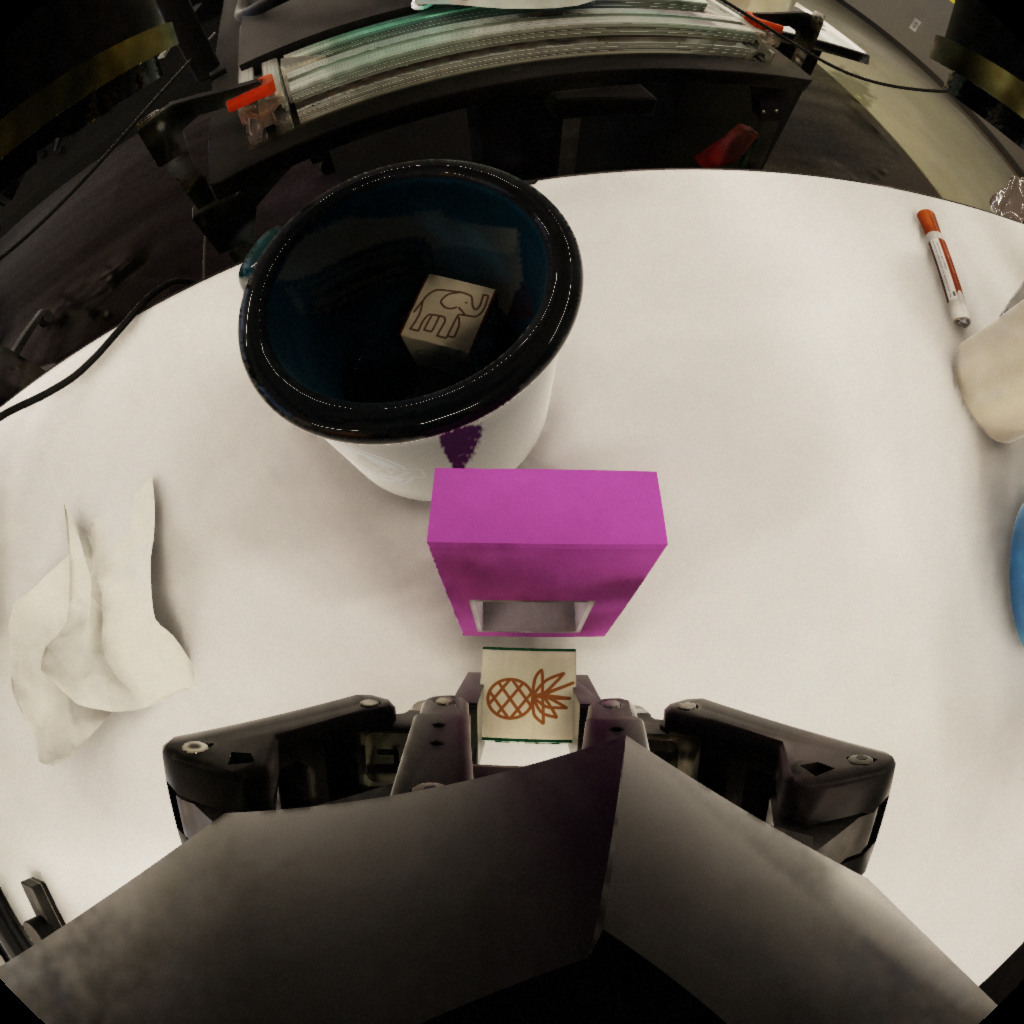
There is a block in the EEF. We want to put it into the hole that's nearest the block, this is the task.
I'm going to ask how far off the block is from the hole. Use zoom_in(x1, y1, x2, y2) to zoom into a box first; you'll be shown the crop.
zoom_in(420, 550, 630, 760)
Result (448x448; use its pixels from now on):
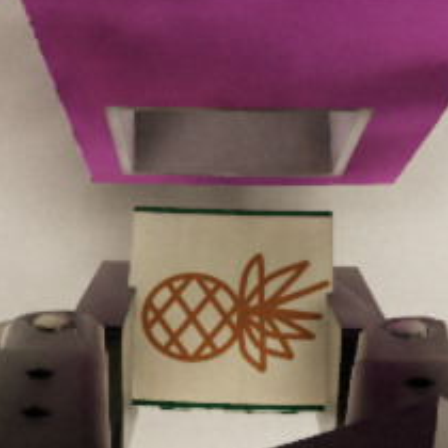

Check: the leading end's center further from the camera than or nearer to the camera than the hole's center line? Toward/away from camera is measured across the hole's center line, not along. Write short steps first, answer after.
Leading end at (234, 228), hole at (235, 145)
Gap along the axis ≈ 10.4 mm
Pushed straight in, it lands at (234, 166)
Its miss has a component of 20.8 px further from the camera
Scale that way ≈ 1.7 px/mm
Offset = 20.8 / 1.7 = 12.2 mm
=> Further

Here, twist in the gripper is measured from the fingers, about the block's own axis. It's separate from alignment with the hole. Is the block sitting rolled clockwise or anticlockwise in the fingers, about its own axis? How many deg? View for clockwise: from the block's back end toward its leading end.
Anticlockwise, 1 degree

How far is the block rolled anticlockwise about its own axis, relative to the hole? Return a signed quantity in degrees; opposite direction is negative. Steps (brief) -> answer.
Across its leading end, its midline runs from (142, 225) to (326, 230)
Matched to the hole, that would run from (142, 224) to (325, 231)
So it's rolled about 2° anticlockwise
=> 2
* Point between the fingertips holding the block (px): (228, 324)
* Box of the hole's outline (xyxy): [116, 109, 361, 173]
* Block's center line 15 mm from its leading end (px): (230, 320)
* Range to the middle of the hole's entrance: 15.6 cm
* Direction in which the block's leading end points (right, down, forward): [0.04, -0.88, 0.48]
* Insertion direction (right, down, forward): [0.02, -0.87, 0.48]
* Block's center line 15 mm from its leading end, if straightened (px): (233, 320)
